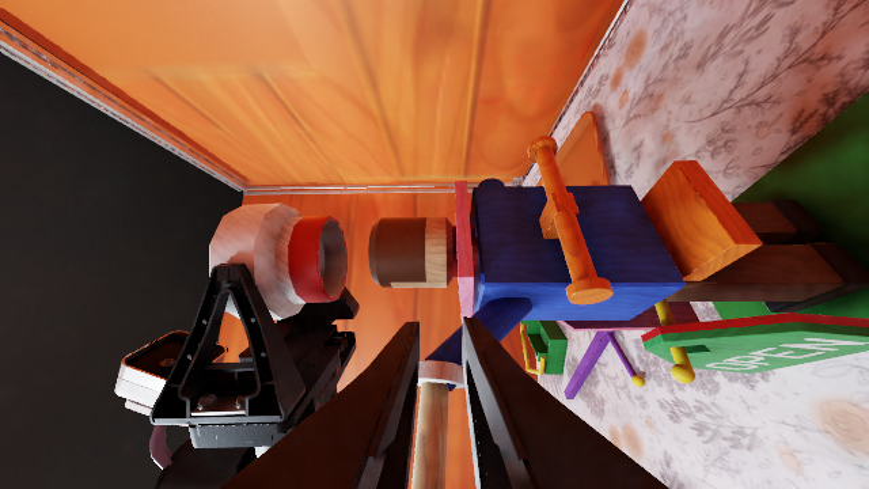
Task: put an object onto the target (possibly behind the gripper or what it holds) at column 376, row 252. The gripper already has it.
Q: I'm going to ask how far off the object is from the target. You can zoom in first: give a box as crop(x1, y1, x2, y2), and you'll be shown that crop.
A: crop(210, 130, 430, 350)
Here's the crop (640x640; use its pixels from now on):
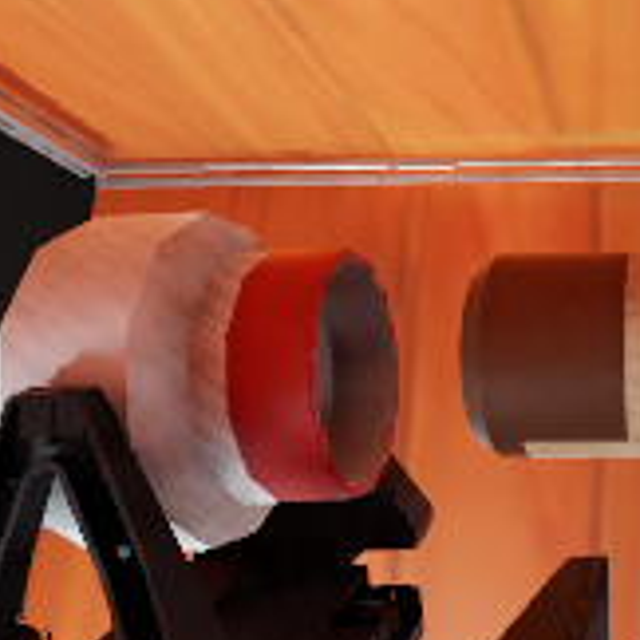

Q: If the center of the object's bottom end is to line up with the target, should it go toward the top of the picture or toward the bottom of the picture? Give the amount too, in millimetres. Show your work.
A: Leading end at (360, 372), target at (482, 354)
Gap along the axis ≈ 29.2 mm
Pushed straight on, it lands at (485, 371)
Its miss has a component of 16.9 px toward the bottom of the picture
Scale that way ≈ 4.37 px/mm
Offset = 16.9 / 4.37 = 3.9 mm
So: up, 3.9 mm

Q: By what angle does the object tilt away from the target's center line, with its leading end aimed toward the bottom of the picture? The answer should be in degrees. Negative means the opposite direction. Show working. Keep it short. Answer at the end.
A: Leading end at (360, 372)
50 mm back along its center line: (144, 382)
If it were straight, that would be at (150, 373)
The difference has a component of 9.4 px toward the bottom of the picture
At about 4.3 px/mm, that's 9.4 / 4.3 = 2.2 mm
Its rear end leans asin(2.2 / 50) = 3° that way, so its leading end points toward the top of the picture
So: -3

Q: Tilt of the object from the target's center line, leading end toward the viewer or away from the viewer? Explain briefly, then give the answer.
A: Leading end at (360, 372)
50 mm back along its center line: (144, 382)
If it were straight, that would be at (150, 373)
The difference has a component of 6.1 px toward the viewer
At about 2.86 px/mm, that's 6.1 / 2.86 = 2.1 mm
Its rear end leans asin(2.1 / 50) = 2° that way, so its leading end points away from the viewer
So: away
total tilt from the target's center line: 3°
